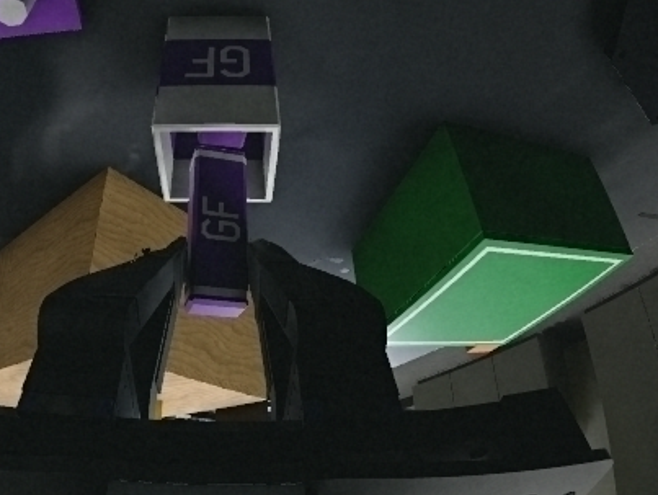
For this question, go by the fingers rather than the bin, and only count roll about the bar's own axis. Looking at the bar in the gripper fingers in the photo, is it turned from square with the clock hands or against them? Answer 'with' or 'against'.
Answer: with

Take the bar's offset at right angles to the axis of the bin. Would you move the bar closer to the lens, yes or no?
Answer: No

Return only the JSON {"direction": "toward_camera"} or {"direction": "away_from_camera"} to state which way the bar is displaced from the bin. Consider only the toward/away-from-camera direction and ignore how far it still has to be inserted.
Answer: {"direction": "toward_camera"}

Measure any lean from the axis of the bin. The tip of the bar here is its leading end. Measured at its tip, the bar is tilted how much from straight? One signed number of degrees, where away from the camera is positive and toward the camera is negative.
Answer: -5°

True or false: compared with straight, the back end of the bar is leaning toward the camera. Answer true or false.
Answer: false

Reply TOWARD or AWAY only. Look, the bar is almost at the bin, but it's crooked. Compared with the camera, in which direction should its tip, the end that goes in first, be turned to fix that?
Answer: AWAY
